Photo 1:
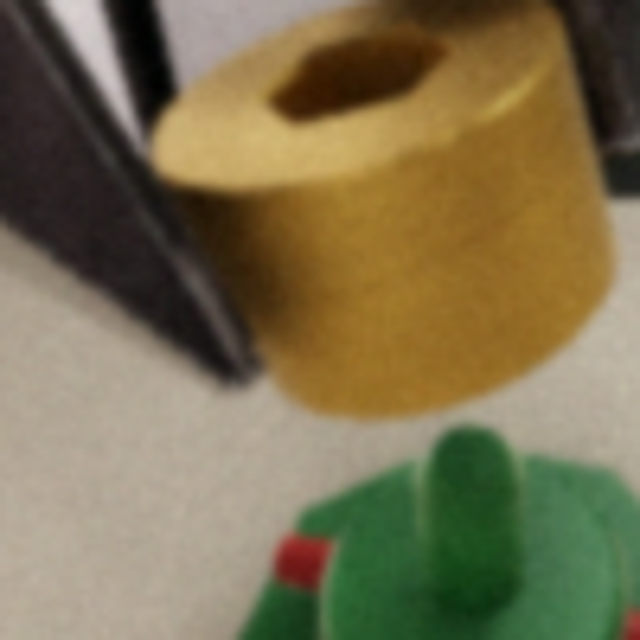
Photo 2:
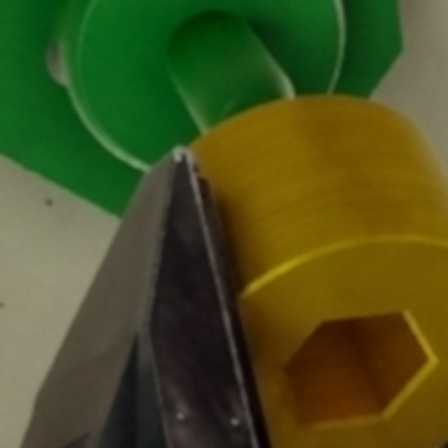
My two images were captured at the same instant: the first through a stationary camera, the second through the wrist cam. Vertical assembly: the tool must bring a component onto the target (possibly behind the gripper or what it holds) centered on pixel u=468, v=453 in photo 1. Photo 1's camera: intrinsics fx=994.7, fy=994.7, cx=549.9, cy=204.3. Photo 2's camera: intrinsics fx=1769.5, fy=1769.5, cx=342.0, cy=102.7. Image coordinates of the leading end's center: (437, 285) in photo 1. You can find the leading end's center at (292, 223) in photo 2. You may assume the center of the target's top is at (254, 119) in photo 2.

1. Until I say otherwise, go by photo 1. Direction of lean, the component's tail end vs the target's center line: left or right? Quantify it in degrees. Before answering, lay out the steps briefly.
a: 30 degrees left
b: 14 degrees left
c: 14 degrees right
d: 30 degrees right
Leading end at (437, 285)
10 mm back along its center line: (392, 166)
If it were straight, that would be at (429, 170)
The difference has a component of 36.9 px left
At about 15.64 px/mm, that's 36.9 / 15.64 = 2.4 mm
Its tail end leans asin(2.4 / 10) = 14° that way, so its leading end points right
=> b
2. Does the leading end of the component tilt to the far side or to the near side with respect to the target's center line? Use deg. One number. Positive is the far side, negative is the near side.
-7
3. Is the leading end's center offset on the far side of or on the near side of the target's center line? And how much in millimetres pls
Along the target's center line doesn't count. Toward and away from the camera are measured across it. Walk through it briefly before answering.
Photo 1: leading end at (437, 285), target at (468, 453)
Photo 2: leading end at (292, 223), target at (254, 119)
Let g be the gap along the axis, d the offset away from photo 1's camera, and s the offset to the right in photo 1
s ≈ -1.5 mm
In photo 1 it looks 11.6 mm out along the axis: 0.62 g + 0.79 d + 0.01 s = 11.6
In photo 2 it looks -1.9 mm across the axis (right is positive): -1.0 d + 0.01 s = -1.9
Solving: g = 16.3 mm, d = 1.9 mm
=> Far side, 1.9 mm
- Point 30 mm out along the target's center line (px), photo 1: (451, 140)
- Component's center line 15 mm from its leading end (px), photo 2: (346, 353)
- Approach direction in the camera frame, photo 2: [-0.29, -0.37, 0.89]
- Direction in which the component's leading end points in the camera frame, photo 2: [-0.29, -0.59, 0.75]
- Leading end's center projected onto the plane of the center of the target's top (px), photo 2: (243, 143)
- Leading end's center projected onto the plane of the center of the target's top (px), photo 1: (448, 436)
